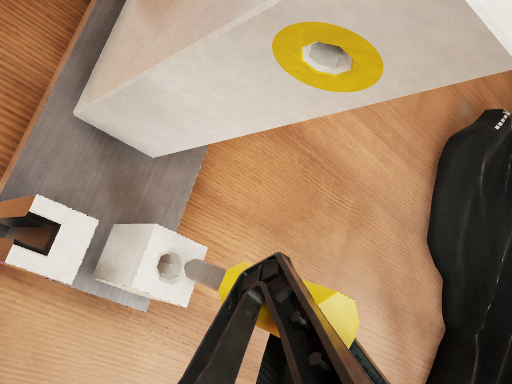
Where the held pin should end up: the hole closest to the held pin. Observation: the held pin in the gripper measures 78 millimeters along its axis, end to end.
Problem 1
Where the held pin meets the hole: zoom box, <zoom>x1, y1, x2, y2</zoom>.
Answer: <zoom>110, 210, 220, 320</zoom>
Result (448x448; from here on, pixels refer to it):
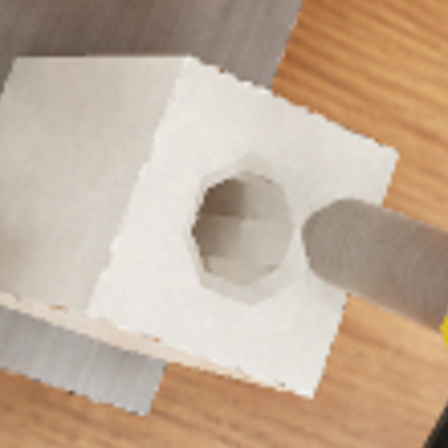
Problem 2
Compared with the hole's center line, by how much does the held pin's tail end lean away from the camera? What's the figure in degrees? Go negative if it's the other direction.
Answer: -1.3
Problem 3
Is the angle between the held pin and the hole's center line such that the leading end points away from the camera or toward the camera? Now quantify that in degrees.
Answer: 1.3 deg away
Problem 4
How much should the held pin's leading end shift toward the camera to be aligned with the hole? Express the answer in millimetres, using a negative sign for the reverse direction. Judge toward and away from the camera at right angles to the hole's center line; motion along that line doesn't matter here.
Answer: +6.0
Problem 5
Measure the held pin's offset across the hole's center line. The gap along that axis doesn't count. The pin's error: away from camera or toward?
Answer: Away from the camera.
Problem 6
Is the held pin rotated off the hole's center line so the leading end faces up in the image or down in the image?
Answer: up
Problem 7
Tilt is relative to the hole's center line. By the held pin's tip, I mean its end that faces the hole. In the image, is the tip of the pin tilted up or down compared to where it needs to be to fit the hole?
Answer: up
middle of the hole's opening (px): [252, 229]
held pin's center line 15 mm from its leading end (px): [401, 264]
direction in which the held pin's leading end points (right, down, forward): [-0.57, -0.06, 0.82]
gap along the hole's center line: 1.7 mm
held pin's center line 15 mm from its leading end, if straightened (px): [408, 242]
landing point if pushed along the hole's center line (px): [311, 230]
